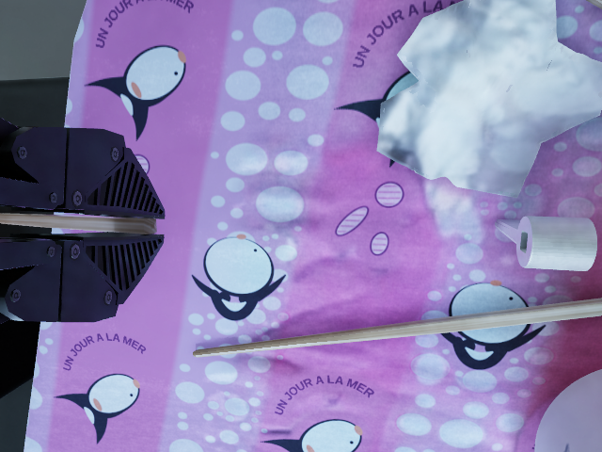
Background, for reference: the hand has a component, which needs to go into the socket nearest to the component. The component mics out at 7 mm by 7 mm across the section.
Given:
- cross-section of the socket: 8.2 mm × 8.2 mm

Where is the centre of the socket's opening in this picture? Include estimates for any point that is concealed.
(523, 241)
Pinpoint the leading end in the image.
(153, 226)
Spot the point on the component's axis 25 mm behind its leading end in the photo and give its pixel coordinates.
(119, 224)
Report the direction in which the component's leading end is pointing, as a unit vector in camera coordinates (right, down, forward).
[0.83, 0.03, -0.55]
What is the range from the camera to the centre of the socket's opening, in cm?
19.6 cm
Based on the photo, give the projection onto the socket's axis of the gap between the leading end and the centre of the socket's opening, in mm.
155.7
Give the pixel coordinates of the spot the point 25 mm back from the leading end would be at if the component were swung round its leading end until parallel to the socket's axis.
(102, 224)
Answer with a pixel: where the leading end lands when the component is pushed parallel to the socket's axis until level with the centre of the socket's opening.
(531, 244)
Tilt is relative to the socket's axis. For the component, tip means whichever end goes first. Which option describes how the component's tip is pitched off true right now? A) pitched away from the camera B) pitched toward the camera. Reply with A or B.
B
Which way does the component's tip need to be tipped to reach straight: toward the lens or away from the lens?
Away from the lens, by 23°.
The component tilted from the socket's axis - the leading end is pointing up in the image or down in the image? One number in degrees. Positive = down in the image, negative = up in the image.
0
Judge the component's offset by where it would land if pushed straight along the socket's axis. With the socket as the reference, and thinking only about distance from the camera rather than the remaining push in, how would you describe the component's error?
Closer to the camera than the target
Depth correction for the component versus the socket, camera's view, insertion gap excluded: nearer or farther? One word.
farther
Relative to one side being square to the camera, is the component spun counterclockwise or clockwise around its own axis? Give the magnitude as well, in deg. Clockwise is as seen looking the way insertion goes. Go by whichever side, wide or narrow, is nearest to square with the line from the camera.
Hard to tell from this view: probably between 16 deg clockwise and 14 deg counterclockwise. I'd look again from closer, or from another side.
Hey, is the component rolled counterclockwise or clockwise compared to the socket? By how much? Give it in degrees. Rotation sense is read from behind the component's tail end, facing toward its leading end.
Can't tell exactly from this view: somewhere between 2 deg clockwise and 28 deg counterclockwise. A closer look or another angle would help.
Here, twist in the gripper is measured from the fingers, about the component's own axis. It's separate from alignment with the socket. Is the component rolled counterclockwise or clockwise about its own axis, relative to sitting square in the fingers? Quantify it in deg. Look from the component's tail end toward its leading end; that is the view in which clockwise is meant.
Hard to tell from this view: probably between 22 deg clockwise and 8 deg counterclockwise. I'd look again from closer, or from another side.
